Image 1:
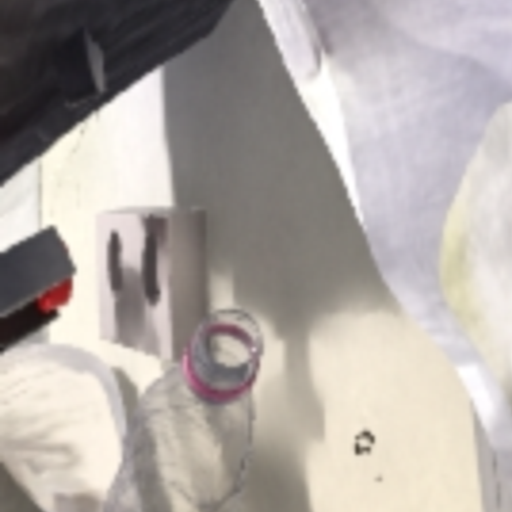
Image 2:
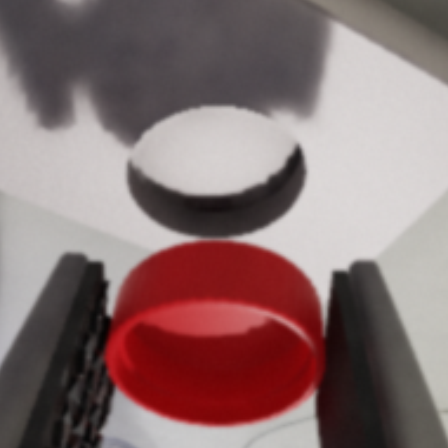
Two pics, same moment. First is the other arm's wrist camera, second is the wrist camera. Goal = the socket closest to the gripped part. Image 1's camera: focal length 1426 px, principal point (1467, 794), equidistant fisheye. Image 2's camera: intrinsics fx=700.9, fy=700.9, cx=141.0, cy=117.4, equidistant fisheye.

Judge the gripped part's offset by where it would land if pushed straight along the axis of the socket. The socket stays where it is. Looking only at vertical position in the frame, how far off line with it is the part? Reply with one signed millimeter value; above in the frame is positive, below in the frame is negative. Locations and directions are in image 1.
+1.8 mm

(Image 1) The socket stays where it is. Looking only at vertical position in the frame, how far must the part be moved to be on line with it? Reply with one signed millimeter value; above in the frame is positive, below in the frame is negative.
-1.8 mm

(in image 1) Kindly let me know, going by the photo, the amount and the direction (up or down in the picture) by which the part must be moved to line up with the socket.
Down, 1.8 mm

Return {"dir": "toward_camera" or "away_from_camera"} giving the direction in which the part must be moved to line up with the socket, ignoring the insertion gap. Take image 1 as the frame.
{"dir": "toward_camera"}

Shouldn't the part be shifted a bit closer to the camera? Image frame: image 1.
Yes

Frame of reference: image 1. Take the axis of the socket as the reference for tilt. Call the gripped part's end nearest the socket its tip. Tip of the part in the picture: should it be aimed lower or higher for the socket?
lower

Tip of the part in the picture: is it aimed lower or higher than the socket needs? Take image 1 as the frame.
higher

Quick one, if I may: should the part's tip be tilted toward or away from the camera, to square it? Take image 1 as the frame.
Toward

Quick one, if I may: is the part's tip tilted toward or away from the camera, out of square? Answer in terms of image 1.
Away

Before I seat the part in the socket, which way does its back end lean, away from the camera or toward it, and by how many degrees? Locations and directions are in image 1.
Toward the camera, by 5 degrees.
